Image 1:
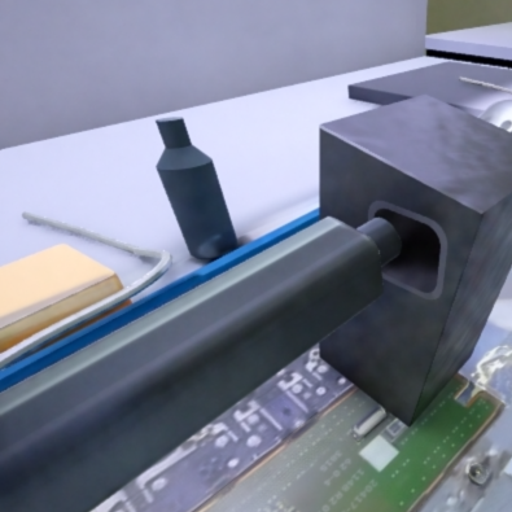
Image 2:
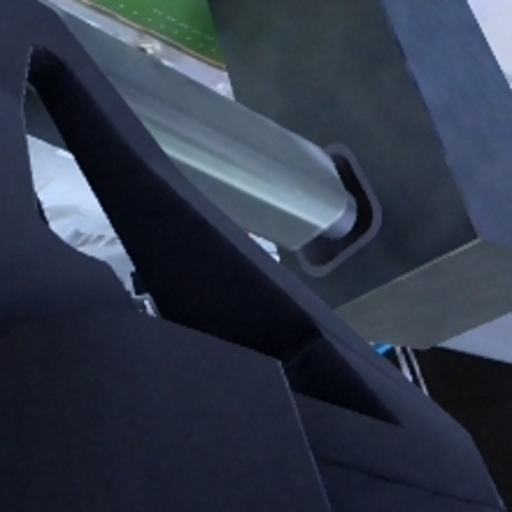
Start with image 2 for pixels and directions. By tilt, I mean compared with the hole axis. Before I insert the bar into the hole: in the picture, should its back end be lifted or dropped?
Dropped
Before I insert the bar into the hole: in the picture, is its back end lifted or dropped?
Lifted
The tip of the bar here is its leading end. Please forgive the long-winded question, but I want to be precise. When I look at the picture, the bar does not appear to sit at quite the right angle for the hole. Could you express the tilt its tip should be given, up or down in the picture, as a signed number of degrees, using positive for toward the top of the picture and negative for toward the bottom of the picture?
+7.6°
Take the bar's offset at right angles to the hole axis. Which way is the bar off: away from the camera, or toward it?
toward
